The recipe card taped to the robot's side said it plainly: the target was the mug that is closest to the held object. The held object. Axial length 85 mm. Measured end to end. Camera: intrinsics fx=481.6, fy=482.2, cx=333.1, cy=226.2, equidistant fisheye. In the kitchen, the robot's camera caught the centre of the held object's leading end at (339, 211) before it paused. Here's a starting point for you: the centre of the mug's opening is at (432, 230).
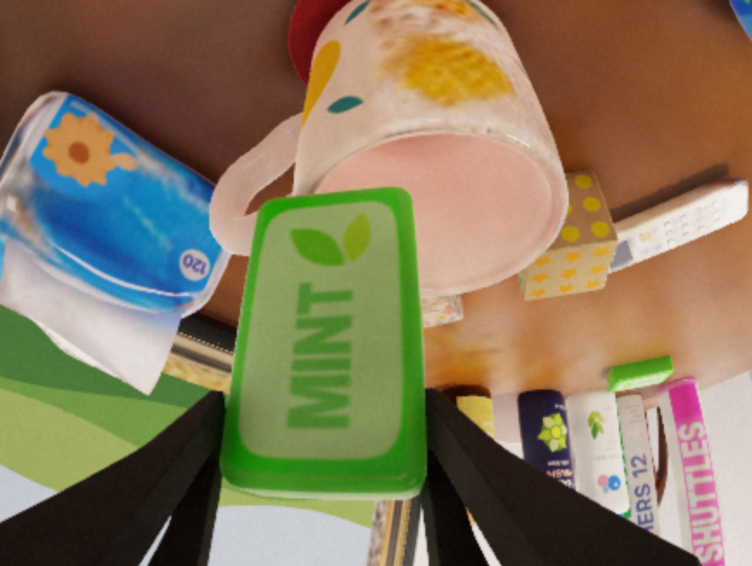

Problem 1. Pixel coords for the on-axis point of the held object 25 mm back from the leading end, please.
(335, 280)
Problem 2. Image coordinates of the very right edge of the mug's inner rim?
(552, 227)
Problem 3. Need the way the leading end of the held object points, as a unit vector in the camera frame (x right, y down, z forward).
[0.04, -0.80, 0.60]
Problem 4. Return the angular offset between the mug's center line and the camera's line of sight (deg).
53
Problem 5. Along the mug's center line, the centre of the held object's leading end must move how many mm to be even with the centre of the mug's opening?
1 mm
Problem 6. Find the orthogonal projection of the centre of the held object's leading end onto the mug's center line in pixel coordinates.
(432, 233)
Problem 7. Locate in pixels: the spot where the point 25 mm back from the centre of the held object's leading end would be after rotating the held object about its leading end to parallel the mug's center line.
(335, 279)
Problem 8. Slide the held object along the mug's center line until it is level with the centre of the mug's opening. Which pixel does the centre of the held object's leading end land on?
(339, 209)
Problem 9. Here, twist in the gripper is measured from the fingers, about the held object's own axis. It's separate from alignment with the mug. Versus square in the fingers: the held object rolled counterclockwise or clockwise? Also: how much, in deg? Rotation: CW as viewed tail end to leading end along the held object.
14 degrees counterclockwise
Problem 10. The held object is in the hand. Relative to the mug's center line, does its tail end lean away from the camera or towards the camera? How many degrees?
0 degrees
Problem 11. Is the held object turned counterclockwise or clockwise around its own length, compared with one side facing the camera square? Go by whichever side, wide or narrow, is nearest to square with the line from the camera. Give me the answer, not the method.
Counterclockwise
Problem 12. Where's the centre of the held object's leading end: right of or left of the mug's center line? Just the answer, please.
Left
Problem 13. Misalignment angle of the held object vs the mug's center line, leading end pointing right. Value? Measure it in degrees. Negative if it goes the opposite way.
0
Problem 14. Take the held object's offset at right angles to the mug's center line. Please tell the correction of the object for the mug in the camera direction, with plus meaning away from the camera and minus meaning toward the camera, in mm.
+12 mm
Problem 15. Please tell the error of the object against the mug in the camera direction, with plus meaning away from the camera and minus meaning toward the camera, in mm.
-12 mm
